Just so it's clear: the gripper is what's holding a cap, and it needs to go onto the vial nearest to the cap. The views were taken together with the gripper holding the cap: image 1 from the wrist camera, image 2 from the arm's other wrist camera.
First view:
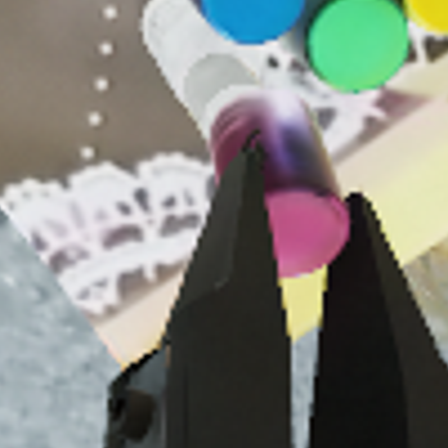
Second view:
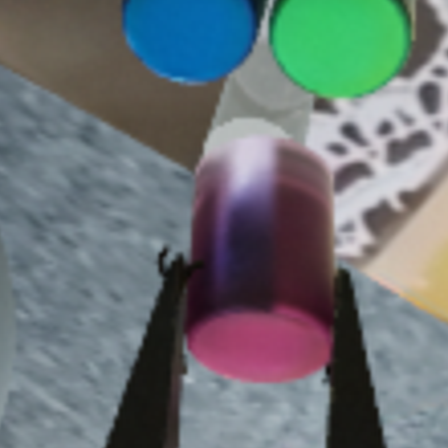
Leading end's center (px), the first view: (263, 134)
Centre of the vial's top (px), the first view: (242, 122)
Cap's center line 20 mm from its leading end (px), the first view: (286, 218)
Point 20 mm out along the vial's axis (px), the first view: (270, 161)
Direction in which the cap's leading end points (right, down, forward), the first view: [-0.08, -0.55, 0.83]
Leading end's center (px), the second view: (263, 180)
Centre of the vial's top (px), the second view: (251, 160)
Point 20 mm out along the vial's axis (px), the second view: (227, 254)
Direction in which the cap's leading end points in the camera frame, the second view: [0.06, -0.75, 0.66]
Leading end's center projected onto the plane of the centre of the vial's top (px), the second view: (269, 158)
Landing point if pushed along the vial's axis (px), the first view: (256, 124)
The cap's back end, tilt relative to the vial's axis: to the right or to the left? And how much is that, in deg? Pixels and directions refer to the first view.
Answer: Left, 2 degrees
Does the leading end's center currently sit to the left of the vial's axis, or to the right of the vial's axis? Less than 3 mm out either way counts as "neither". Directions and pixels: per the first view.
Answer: neither
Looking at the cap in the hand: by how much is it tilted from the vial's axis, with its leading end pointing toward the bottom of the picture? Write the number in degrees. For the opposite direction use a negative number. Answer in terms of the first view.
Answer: -19
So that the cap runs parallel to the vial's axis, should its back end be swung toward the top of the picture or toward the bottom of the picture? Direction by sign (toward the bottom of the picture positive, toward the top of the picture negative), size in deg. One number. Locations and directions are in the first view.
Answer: -19
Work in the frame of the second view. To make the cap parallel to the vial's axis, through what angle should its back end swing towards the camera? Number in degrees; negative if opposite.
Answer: 17
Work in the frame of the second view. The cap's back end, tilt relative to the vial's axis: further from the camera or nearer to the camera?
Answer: Further
